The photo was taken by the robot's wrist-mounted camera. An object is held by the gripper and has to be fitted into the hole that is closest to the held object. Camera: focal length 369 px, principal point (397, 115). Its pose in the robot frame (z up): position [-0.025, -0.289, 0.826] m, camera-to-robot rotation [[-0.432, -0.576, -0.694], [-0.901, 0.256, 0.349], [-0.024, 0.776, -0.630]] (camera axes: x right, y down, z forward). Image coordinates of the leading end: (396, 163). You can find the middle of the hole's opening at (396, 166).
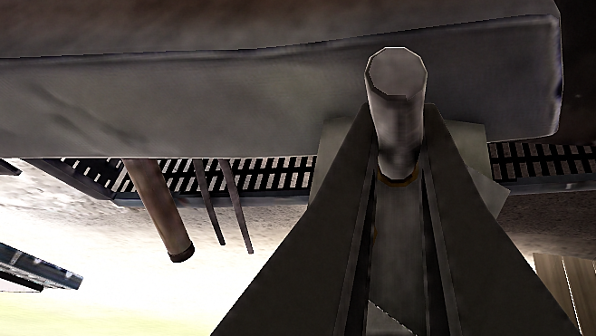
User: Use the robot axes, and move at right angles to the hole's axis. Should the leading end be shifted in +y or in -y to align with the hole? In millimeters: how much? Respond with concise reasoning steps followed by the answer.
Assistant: Move right ≈ 0.1 mm, along [-0.46, -0.89, 0.02]
Move away from the camera ≈ 0.5 mm, along [0.17, -0.12, -0.98]
y: 0.1 × -0.89 + 0.5 × -0.12 = -0.1 mm
Final answer: 0.1 mm -y
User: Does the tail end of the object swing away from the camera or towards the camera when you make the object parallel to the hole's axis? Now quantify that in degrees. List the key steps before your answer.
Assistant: Leading end at (396, 163)
50 mm back along its center line: (399, 122)
If it were straight, that would be at (401, 77)
The difference has a component of 42.6 px towards the camera
At about 4.45 px/mm, that's 42.6 / 4.45 = 9.6 mm
Its tail end leans asin(9.6 / 50) = 11° that way, so its leading end points away from the camera
Final answer: 11° away
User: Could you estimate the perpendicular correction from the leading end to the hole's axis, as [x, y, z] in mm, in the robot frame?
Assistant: [0.0, -0.2, -0.5]
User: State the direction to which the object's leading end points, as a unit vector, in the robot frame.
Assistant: [-0.82, 0.42, -0.39]
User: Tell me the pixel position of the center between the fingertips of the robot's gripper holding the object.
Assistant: (398, 116)
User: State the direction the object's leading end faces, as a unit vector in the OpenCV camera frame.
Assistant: [-0.01, 0.28, 0.96]
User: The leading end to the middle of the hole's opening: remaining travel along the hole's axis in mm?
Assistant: 4.7 mm
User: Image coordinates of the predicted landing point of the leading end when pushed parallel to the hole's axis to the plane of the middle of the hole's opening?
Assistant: (396, 168)
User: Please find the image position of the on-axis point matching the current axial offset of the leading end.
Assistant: (397, 161)
